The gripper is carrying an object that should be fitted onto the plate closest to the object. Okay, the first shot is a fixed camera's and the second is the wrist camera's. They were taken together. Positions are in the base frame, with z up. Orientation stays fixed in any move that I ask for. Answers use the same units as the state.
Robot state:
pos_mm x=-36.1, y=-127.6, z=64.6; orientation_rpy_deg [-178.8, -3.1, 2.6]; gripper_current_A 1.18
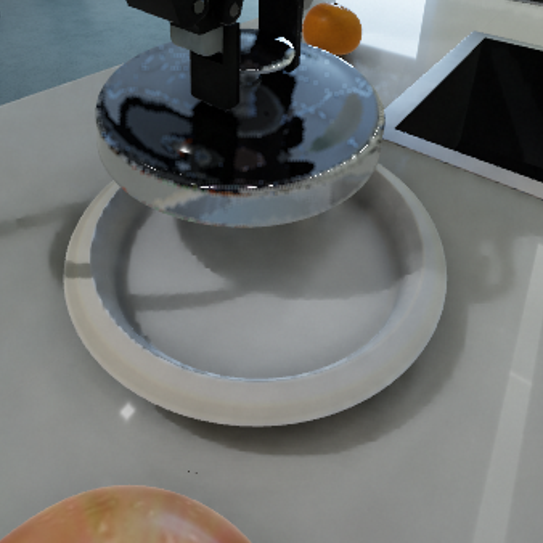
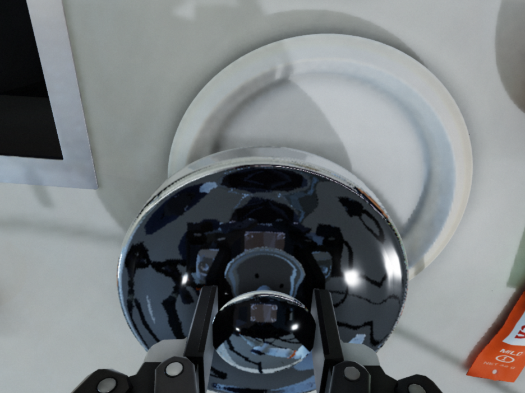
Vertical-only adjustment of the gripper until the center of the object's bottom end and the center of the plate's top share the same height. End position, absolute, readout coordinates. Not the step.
x=-36.1, y=-127.6, z=38.4
